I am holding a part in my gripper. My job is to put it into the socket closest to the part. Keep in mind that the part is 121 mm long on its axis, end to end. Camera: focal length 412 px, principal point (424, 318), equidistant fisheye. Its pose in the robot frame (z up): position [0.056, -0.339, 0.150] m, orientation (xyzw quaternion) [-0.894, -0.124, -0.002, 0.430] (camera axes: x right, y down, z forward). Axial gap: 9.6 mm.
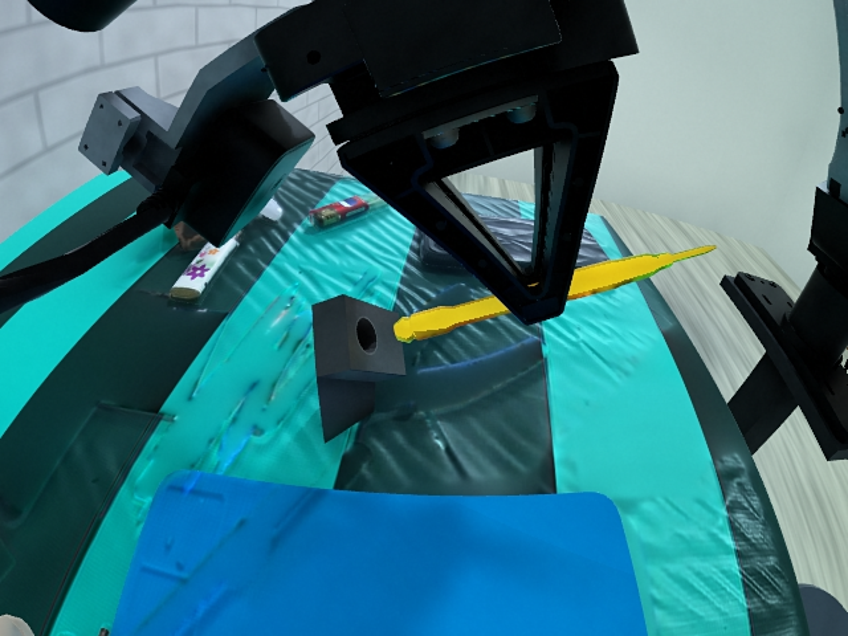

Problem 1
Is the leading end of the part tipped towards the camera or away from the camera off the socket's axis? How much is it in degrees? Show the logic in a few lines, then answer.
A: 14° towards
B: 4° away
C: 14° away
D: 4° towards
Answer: If it were straight, the part would be seen about 60° from end-on
It's seen about 74° from end-on
Its tail end leans 74 - 60 = 14° away from the camera, so its leading end points towards the camera
So: A

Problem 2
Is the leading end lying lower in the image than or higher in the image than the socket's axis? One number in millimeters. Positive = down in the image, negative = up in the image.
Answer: 1.5

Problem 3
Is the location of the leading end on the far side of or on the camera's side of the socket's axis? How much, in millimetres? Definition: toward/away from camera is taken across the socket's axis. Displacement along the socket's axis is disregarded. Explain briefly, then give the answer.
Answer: Leading end at (396, 332), socket at (366, 335)
Gap along the axis ≈ 9.6 mm
Pushed straight in, it lands at (374, 337)
Its miss has a component of 6.7 px away from the camera
Scale that way ≈ 1.53 px/mm
Offset = 6.7 / 1.53 = 4.4 mm
So: 4.4 mm to the far side

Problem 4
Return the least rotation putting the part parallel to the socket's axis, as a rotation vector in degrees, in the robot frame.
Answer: [6, -7, -10]

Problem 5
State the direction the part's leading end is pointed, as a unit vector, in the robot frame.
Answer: [-0.88, -0.20, -0.43]

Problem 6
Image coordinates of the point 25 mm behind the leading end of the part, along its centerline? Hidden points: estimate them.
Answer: (465, 314)

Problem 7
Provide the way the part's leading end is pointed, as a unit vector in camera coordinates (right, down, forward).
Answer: [-0.95, 0.25, 0.20]

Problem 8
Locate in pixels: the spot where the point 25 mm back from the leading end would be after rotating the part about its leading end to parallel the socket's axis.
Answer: (461, 315)
